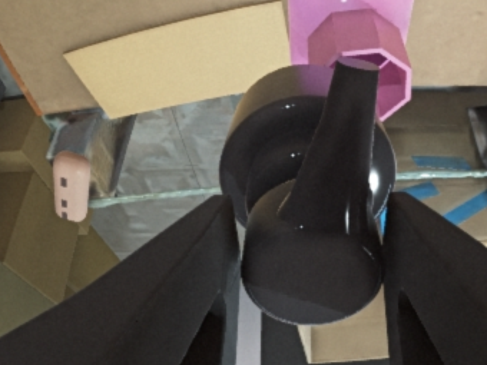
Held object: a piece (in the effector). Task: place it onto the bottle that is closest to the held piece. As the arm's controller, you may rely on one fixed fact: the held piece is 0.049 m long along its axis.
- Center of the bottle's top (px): [361, 89]
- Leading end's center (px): [305, 135]
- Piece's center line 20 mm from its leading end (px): [308, 178]
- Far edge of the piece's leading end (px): [315, 197]
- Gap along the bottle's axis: 19.8 mm
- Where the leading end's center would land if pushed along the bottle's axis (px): [303, 80]

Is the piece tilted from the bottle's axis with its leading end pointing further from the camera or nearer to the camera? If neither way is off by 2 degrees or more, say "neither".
Further

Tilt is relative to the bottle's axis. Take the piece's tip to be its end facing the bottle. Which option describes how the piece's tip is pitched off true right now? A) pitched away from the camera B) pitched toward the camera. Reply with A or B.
A

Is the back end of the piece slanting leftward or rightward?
It slants rightward.

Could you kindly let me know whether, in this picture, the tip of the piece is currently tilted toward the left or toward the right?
The tip is tilted toward the left.

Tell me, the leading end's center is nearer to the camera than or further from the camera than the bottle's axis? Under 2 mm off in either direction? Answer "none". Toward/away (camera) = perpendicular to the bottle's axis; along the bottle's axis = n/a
Nearer

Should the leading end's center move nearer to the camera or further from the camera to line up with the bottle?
Further
